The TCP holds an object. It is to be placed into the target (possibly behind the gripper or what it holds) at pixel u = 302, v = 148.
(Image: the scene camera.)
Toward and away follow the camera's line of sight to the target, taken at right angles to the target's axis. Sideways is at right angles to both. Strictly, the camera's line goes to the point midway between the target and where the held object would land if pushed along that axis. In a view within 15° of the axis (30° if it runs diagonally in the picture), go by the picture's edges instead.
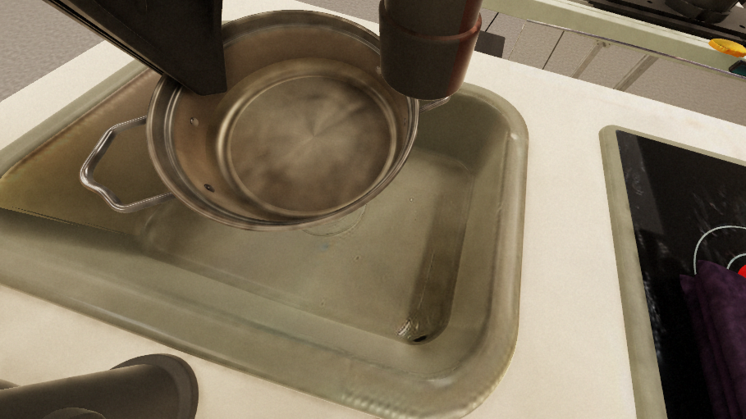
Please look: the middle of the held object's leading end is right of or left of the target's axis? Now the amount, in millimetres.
right, 7.6 mm
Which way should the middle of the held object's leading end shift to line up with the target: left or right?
left
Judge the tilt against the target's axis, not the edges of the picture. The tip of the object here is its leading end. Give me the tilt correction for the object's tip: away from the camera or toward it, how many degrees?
Toward the camera, 9°
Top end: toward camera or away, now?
toward
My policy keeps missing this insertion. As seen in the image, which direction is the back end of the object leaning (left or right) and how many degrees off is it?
Left, 4 degrees
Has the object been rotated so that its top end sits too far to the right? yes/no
no
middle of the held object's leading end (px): (314, 138)
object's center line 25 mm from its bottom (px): (298, 109)
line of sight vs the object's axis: 32°
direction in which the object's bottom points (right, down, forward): [-0.14, 0.32, 0.94]
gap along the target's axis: 7.1 mm
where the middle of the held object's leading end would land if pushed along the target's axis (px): (318, 147)
